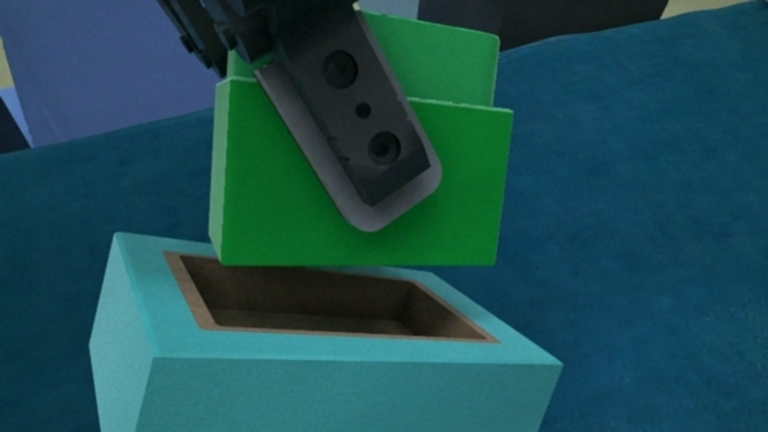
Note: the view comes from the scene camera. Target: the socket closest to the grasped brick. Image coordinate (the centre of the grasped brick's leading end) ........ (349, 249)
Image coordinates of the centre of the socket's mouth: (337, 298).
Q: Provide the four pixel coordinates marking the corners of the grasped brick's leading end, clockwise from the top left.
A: (208, 234), (436, 238), (496, 266), (220, 266)

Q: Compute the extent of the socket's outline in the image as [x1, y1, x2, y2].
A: [178, 254, 488, 339]

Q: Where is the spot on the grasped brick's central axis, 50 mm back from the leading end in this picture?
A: (368, 31)

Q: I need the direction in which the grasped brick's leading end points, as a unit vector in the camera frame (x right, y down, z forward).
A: [-0.09, 0.99, 0.14]

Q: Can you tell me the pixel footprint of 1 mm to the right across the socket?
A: 4.3

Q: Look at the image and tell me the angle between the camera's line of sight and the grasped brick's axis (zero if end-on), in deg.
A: 78°

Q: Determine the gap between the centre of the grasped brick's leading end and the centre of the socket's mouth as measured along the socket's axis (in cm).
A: 1.04 cm

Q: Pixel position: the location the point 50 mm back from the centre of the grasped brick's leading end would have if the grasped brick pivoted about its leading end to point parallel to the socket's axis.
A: (413, 39)

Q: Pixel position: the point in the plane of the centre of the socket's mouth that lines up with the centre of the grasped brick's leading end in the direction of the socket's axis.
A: (337, 290)

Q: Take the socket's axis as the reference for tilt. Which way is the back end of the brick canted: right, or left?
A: It's canted left.

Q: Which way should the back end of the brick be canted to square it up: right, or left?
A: It should be canted right.

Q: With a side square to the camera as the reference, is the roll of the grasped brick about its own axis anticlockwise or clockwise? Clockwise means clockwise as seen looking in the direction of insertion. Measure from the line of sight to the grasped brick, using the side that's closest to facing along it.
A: Anticlockwise

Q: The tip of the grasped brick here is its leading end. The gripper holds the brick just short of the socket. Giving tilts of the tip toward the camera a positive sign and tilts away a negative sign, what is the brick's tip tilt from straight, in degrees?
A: +2°

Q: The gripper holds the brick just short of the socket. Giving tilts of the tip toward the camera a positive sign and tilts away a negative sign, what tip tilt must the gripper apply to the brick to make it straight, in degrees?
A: -2°

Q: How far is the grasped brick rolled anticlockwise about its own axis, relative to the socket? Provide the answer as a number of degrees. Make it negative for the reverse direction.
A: -10

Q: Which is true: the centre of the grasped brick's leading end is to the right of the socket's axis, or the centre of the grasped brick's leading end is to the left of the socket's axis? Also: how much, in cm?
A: Left, 0.08 cm

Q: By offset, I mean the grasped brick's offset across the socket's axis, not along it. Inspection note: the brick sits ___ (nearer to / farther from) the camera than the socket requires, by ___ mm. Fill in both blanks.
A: Farther from, 5.3 mm

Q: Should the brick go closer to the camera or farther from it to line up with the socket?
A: Closer
